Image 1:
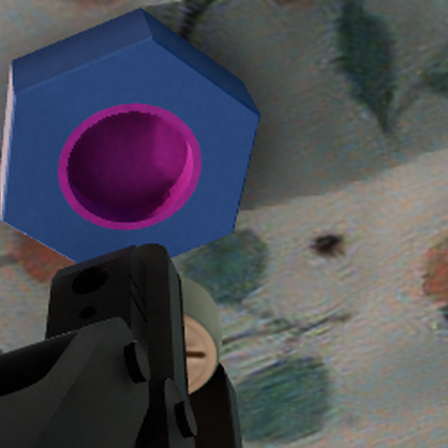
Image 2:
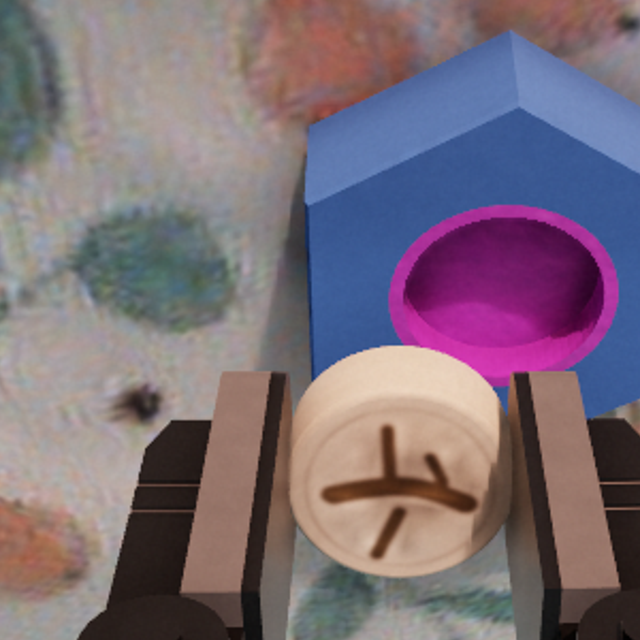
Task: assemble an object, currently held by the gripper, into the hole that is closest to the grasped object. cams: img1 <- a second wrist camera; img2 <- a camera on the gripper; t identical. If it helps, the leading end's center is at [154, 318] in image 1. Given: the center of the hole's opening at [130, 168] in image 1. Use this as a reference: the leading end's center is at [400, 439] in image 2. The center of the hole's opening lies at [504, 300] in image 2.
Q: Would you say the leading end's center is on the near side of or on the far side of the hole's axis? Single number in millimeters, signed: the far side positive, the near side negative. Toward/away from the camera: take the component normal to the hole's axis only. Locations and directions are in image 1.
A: 14.5

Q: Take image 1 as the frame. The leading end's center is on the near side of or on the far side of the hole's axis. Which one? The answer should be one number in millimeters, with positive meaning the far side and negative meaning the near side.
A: 14.5

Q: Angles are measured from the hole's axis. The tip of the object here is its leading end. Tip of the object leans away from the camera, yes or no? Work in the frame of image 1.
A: No

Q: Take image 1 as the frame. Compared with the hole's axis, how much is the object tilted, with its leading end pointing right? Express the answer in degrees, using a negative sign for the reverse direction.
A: 11
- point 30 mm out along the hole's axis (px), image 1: [152, 248]
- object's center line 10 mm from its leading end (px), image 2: [400, 489]
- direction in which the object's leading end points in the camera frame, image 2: [-0.07, -0.54, 0.84]
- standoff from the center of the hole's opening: 31.5 mm
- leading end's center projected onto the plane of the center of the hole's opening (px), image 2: [397, 268]
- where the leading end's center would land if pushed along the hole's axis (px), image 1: [132, 228]
